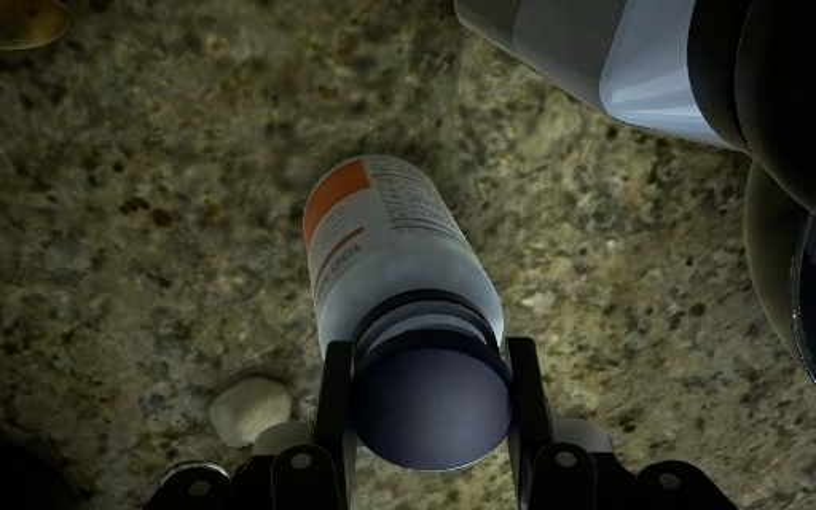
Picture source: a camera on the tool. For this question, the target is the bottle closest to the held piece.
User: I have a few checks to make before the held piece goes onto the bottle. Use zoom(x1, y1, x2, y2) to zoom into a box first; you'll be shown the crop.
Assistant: zoom(290, 240, 560, 510)
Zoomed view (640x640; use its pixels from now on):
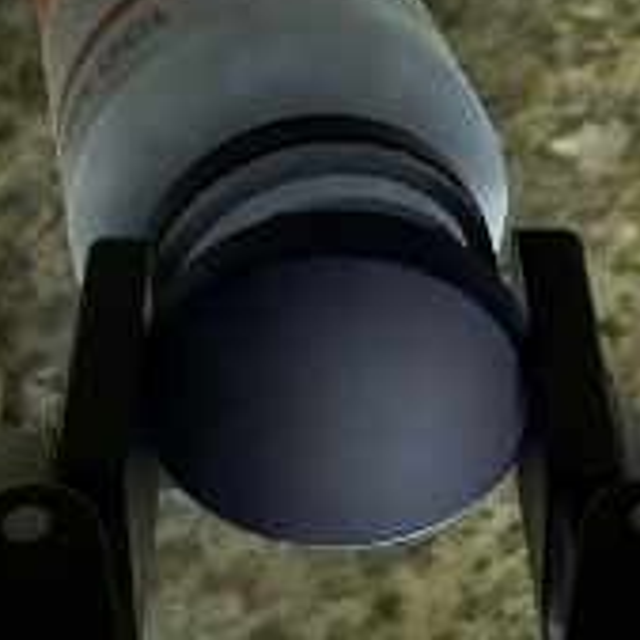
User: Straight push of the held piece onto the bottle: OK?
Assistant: Not yet. Swing the held piece's rear end 12 degrees to the right, pivoting on its leading end. Then slide it straight on.
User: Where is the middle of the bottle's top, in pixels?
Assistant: (333, 336)
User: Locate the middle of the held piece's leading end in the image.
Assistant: (336, 365)
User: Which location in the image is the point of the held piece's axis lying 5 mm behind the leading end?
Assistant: (337, 399)
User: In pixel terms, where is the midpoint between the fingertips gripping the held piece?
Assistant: (334, 300)
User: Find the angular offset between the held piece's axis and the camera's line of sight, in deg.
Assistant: 40
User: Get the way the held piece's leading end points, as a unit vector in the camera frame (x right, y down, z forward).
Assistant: [0.01, -0.50, 0.86]
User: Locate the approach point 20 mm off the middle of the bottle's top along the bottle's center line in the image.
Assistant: (377, 463)
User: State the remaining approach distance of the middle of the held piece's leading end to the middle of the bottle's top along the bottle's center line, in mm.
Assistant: 4 mm
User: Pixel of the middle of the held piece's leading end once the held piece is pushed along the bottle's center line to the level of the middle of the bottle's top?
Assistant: (327, 338)
